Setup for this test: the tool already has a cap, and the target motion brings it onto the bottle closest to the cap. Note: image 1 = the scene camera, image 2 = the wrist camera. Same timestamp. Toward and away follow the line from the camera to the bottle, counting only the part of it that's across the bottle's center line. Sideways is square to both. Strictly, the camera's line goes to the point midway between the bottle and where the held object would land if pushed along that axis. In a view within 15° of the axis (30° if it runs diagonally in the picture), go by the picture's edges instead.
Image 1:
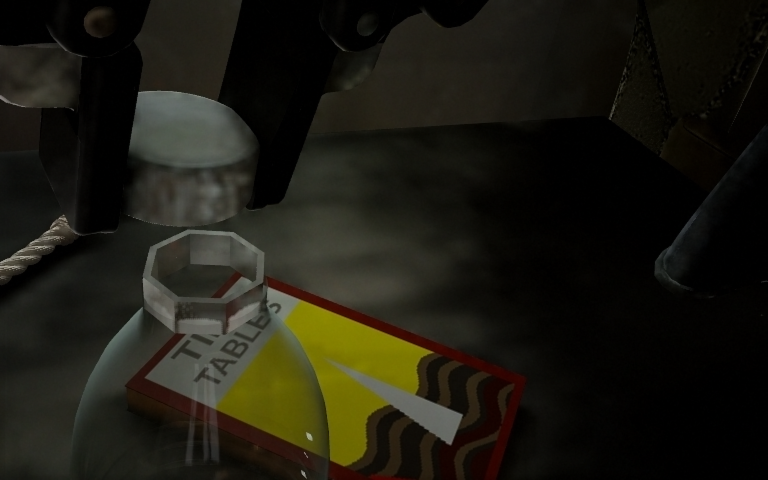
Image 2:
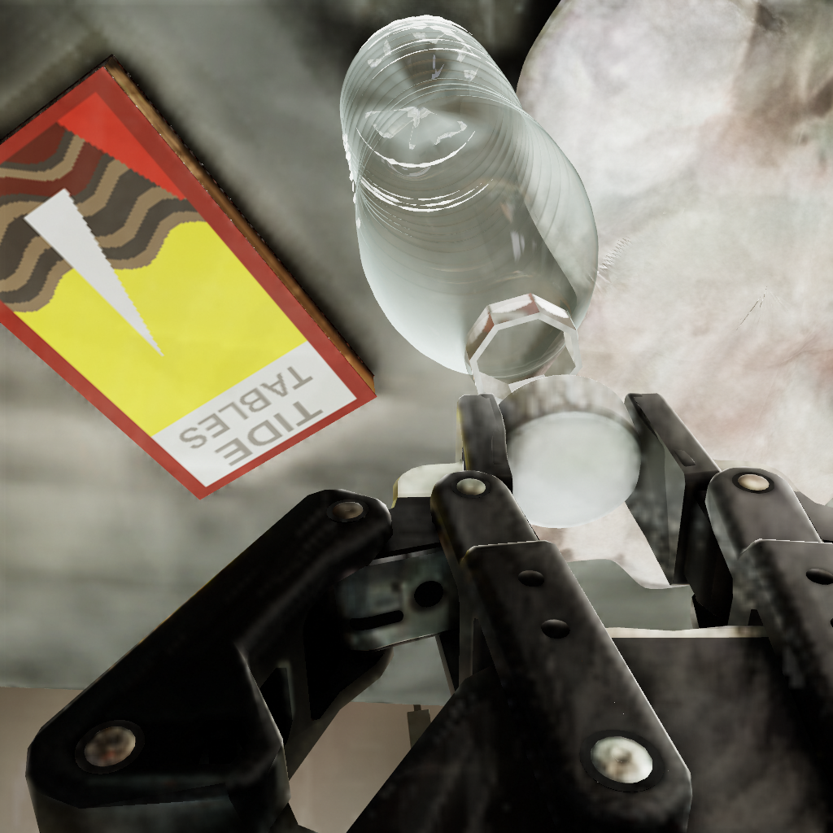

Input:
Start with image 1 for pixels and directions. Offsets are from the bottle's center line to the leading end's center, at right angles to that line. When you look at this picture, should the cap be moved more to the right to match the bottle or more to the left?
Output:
right
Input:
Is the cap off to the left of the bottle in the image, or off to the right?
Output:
It's off to the left.
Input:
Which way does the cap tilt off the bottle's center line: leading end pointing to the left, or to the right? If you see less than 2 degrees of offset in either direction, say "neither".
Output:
left
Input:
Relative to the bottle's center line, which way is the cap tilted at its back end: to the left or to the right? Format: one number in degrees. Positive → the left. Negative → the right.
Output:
-6
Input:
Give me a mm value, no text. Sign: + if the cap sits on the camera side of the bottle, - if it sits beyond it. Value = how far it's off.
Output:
-5.3
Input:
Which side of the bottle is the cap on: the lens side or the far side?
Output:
the far side
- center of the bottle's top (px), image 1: (206, 263)
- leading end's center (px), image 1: (174, 180)
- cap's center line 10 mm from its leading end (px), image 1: (179, 135)
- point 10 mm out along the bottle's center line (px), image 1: (206, 223)
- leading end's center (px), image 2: (556, 437)
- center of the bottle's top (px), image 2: (526, 363)
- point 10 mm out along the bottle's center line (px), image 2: (537, 390)
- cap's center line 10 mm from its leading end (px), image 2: (565, 466)
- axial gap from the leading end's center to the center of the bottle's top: 16.2 mm
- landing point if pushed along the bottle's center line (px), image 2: (538, 391)
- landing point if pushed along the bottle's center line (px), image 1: (175, 248)
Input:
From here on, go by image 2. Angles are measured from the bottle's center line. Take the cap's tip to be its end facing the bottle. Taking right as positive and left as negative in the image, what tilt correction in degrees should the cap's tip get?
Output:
-3°
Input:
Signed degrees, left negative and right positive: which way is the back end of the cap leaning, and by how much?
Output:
-3°
